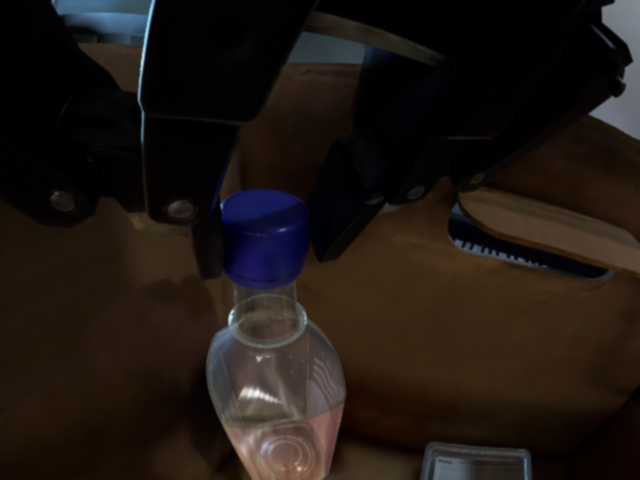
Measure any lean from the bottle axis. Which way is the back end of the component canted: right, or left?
It's canted right.

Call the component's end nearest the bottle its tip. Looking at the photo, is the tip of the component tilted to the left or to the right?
To the left.

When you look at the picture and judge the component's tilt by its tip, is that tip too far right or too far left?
The tip is too far left.

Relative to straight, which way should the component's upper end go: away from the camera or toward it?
Its upper end should go away from the camera.

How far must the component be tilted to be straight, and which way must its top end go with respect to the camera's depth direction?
10 degrees, top end away from the camera

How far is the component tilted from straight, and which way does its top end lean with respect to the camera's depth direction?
10 degrees, top end toward the camera
